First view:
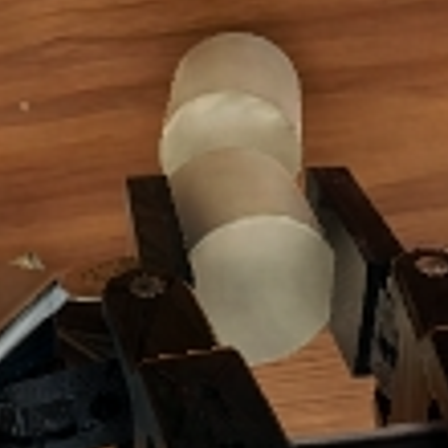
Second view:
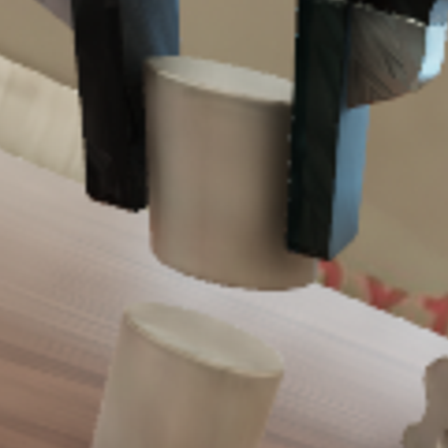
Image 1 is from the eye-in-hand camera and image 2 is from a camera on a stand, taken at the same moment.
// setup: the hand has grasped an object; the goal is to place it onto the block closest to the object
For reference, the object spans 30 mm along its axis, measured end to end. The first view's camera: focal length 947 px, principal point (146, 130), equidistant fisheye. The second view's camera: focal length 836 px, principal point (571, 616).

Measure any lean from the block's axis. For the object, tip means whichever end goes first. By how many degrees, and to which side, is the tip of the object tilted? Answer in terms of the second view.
13.1° to the right
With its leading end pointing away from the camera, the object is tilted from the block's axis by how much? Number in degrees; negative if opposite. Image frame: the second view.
5.5
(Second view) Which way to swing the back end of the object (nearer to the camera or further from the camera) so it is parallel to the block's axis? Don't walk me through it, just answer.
further
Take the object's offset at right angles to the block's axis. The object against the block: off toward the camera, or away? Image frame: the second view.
away
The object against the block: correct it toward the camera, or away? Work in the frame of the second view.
toward the camera
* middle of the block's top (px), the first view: (230, 156)
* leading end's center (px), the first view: (227, 215)
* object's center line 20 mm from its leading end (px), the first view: (246, 265)
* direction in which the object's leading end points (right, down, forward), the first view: [-0.09, -0.34, 0.93]
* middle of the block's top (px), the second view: (208, 336)
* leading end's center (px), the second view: (237, 263)
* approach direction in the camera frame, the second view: [-0.43, 0.80, 0.42]
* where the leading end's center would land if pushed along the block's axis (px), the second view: (218, 331)
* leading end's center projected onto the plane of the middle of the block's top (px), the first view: (229, 178)
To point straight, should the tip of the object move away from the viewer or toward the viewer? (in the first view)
toward
